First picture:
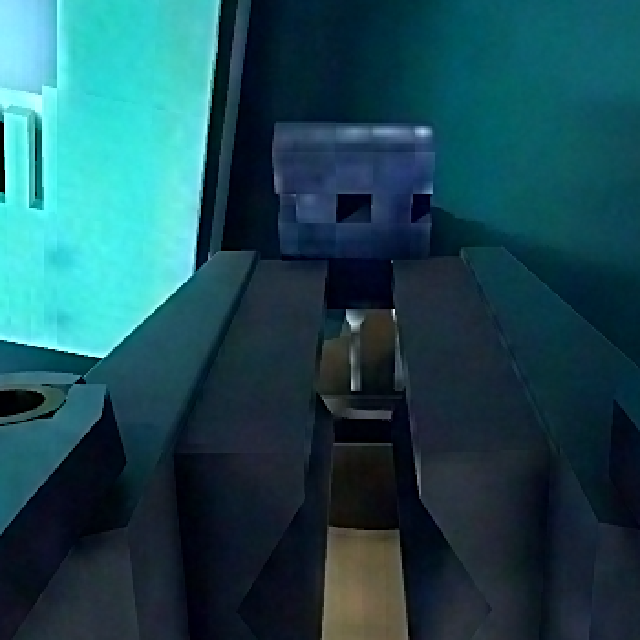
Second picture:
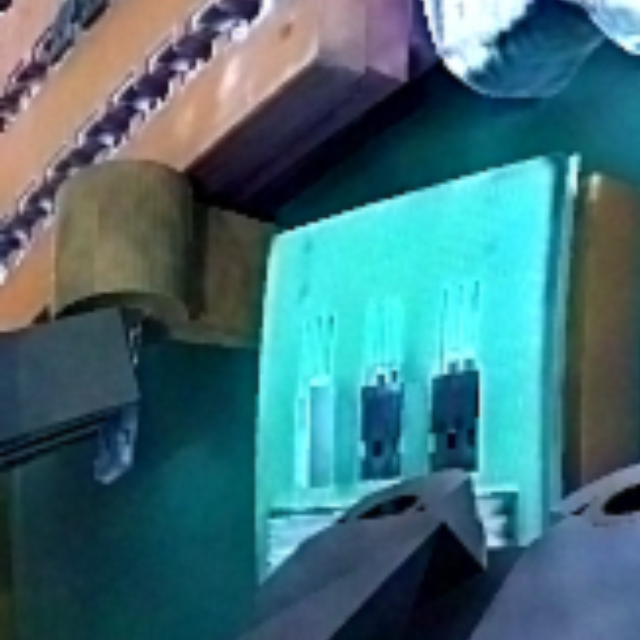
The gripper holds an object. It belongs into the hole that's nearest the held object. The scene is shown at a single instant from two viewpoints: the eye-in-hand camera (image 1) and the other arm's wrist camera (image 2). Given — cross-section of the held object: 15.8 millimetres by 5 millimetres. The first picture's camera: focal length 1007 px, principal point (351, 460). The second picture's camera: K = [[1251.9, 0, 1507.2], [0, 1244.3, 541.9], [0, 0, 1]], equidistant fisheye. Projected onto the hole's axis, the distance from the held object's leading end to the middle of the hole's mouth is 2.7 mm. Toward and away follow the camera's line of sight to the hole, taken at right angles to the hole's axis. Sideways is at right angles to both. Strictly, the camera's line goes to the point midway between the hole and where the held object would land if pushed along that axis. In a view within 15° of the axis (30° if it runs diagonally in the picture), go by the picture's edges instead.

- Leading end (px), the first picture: (355, 389)
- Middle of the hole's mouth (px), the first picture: (379, 419)
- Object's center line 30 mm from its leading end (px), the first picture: (354, 192)
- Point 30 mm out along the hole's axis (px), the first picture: (374, 195)
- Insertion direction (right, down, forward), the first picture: [0.04, 0.77, 0.63]
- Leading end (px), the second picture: (133, 329)
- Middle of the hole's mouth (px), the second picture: (119, 322)
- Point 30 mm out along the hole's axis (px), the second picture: (122, 441)
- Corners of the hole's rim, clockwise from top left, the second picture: (90, 334), (122, 305), (150, 310), (117, 338)
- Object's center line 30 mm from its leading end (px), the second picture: (115, 446)
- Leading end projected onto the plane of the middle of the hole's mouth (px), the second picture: (133, 319)
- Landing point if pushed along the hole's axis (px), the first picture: (356, 406)
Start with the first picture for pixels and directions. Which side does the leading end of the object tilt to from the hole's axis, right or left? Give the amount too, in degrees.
Left, 1°
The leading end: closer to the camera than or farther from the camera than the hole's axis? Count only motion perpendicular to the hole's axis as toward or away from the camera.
Farther
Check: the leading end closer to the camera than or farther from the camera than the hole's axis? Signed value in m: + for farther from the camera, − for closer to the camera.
0.0030
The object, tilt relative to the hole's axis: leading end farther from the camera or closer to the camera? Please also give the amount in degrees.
Farther, 12°
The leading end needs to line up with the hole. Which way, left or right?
Right
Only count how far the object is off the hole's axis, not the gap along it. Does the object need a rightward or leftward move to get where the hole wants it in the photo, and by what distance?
Rightward, 2.9 mm
